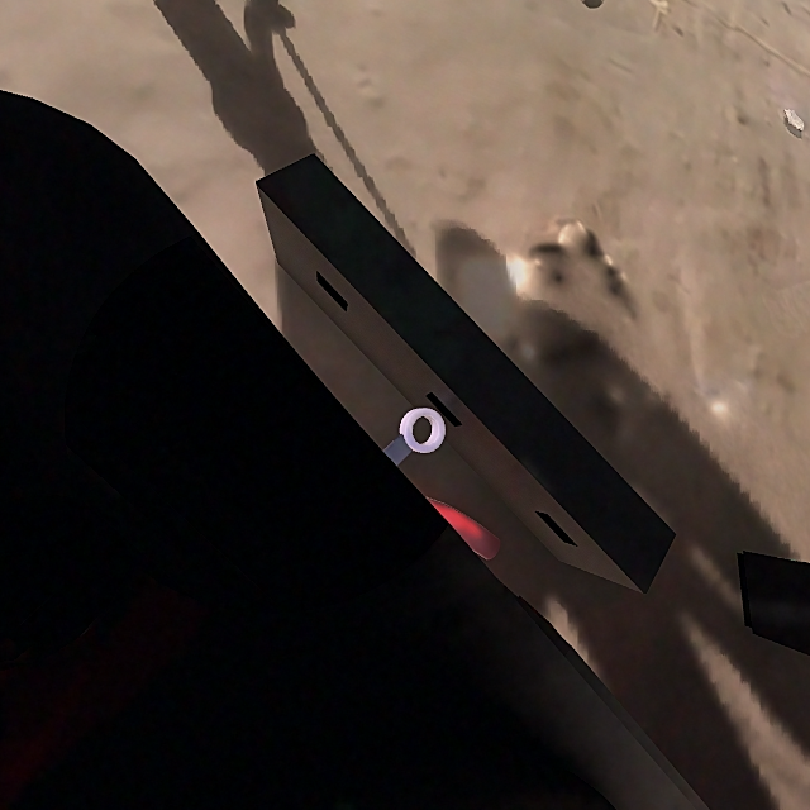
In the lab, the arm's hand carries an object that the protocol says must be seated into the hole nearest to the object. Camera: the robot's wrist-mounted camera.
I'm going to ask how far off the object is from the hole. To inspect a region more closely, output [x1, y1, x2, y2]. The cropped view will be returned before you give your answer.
[360, 370, 490, 500]
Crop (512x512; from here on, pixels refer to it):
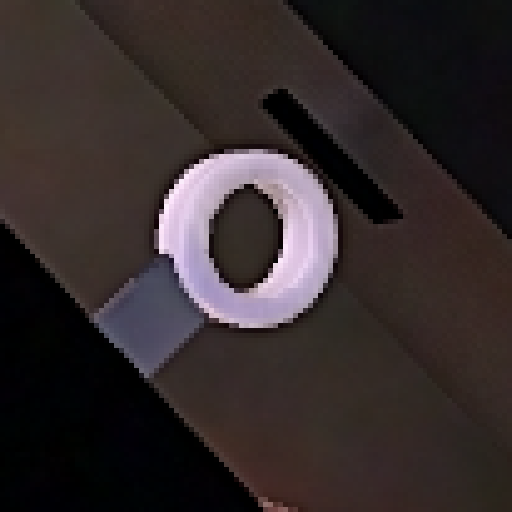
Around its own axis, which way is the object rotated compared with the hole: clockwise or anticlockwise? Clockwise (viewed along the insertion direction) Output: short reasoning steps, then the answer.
Across its leading end, its midline runs from [278, 145] to [333, 213]
Matched to the hole, that would run from [275, 146] to [337, 213]
So it's rolled about 12° clockwise
Final answer: clockwise
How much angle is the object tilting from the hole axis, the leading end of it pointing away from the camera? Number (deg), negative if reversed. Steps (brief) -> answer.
If it were straight, the object would be seen about 68° from end-on
It's seen about 72° from end-on
Its back end leans 72 - 68 = 4° further from the camera, so its leading end points nearer to the camera
Final answer: -4
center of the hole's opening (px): [330, 158]
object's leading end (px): [306, 179]
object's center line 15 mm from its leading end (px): [205, 277]
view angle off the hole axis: 67 degrees
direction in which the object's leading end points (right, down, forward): [0.71, -0.66, 0.25]
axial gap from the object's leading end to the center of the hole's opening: 3.6 mm
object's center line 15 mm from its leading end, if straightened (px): [209, 277]
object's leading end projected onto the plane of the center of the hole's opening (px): [328, 157]
